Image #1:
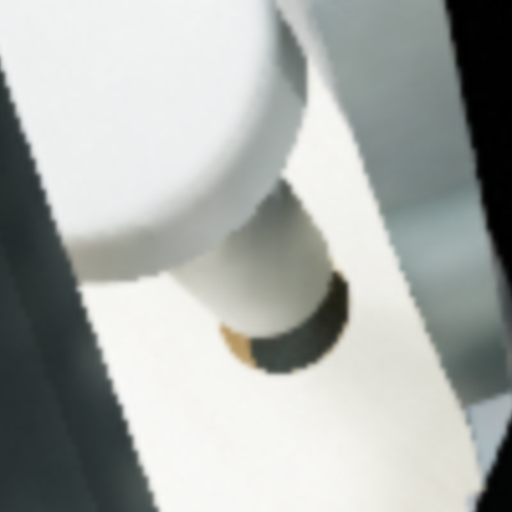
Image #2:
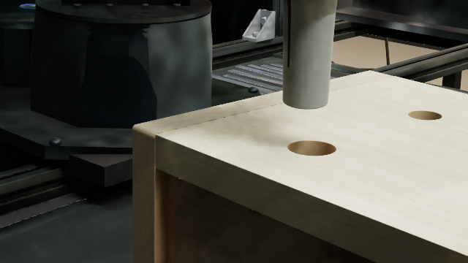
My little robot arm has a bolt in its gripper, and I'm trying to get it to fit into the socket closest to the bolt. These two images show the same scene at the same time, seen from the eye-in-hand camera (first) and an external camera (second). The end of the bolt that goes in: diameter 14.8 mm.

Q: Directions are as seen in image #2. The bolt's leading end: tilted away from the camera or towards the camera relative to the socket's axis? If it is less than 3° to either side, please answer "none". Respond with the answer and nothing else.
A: Away
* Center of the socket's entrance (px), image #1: [283, 307]
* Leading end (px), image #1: [267, 273]
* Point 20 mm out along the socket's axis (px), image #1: [229, 262]
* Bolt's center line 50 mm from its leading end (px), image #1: [99, 77]
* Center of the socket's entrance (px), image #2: [311, 147]
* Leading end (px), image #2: [305, 101]
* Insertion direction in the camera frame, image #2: [-0.02, 0.95, 0.30]
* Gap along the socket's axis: 15.4 mm
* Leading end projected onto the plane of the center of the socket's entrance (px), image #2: [303, 147]
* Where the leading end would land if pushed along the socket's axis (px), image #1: [306, 307]
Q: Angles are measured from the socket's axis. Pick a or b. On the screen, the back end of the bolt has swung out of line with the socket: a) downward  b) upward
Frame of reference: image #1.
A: b
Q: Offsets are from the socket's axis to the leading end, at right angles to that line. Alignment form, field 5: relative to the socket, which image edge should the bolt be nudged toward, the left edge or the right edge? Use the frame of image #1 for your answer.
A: Left edge
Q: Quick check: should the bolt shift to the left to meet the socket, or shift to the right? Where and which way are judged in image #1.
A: It should shift to the left.
